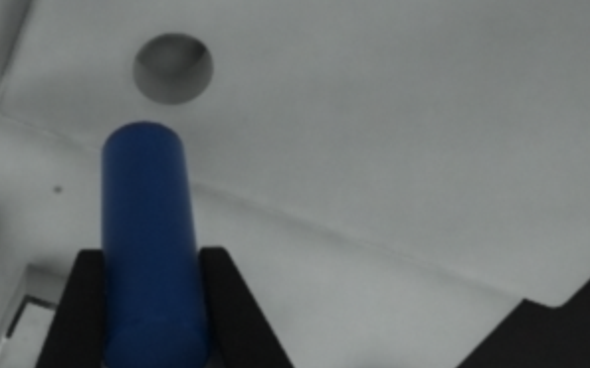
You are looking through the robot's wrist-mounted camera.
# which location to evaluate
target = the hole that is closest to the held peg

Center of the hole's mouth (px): (172, 70)
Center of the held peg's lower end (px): (142, 154)
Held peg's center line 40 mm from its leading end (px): (155, 306)
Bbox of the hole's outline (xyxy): [132, 33, 213, 104]
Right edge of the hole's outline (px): (213, 66)
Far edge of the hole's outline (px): (174, 105)
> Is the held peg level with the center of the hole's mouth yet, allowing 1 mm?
No
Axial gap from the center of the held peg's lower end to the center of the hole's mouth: 24.9 mm
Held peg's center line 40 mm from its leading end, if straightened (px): (148, 298)
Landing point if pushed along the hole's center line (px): (140, 90)
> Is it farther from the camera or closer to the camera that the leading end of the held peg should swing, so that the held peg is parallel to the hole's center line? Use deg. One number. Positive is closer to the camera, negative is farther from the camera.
-3
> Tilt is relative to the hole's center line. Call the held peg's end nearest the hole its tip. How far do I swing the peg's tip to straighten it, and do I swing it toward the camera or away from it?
3°, away from the camera
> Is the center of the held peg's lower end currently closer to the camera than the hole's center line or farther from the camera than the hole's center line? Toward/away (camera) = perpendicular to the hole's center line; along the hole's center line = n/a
Farther
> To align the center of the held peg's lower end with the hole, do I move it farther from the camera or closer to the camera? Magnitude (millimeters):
Closer, 4.1 mm
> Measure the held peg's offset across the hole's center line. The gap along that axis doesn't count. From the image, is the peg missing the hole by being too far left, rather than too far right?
Yes
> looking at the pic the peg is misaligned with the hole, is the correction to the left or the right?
to the right
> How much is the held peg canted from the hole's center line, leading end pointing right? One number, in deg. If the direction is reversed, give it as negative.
-1
